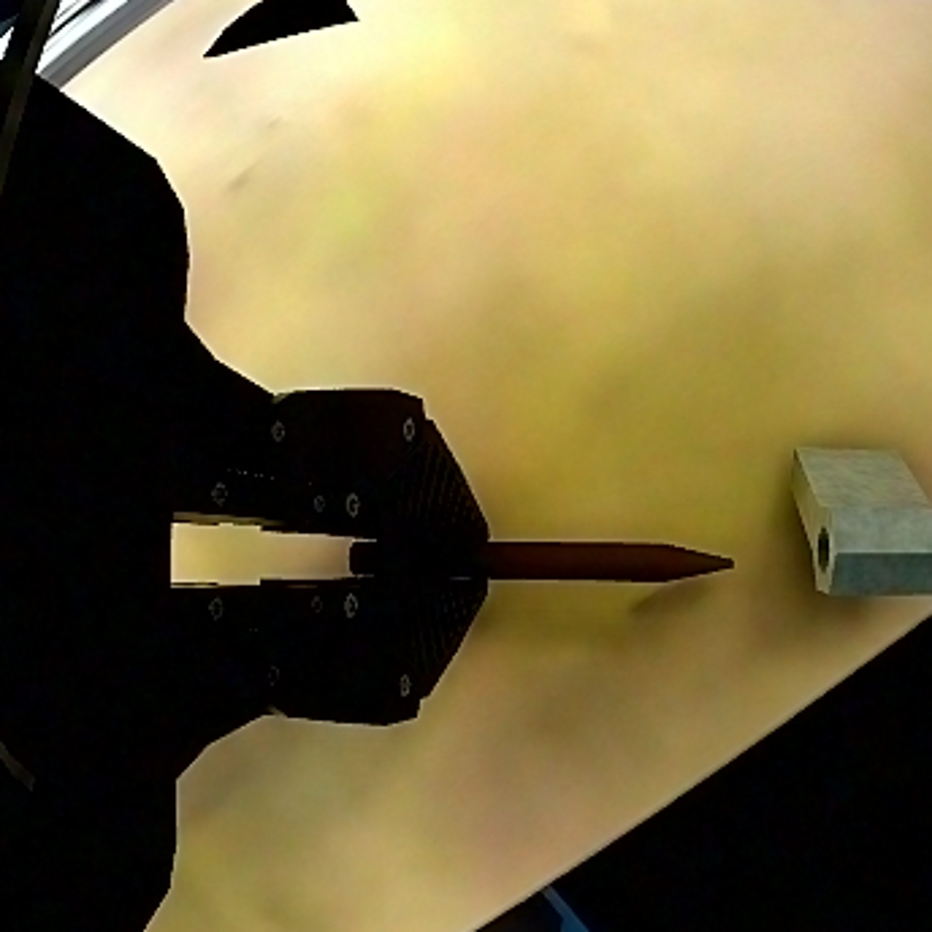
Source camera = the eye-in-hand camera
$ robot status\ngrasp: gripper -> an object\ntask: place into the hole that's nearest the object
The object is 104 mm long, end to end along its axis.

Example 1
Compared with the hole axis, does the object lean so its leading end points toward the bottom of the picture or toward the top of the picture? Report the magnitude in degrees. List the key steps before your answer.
Leading end at (733,563)
50 mm back along its center line: (536,560)
If it were straight, that would be at (529,563)
The difference has a component of 2.6 px toward the top of the picture
At about 4.01 px/mm, that's 2.6 / 4.01 = 0.6 mm
Its tail end leans asin(0.6 / 50) = 1° that way, so its leading end points toward the bottom of the picture
Final answer: 1° down

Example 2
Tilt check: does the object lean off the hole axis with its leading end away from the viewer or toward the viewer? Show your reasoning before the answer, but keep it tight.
If it were straight, the object would be seen about 82° from end-on
It's seen about 92° from end-on
Its tail end leans 92 - 82 = 10° away from the viewer, so its leading end points toward the viewer
Final answer: toward

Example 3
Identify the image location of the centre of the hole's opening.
(823,549)

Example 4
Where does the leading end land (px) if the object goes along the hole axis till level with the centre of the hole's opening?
(824,564)

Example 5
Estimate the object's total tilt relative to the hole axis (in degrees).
10
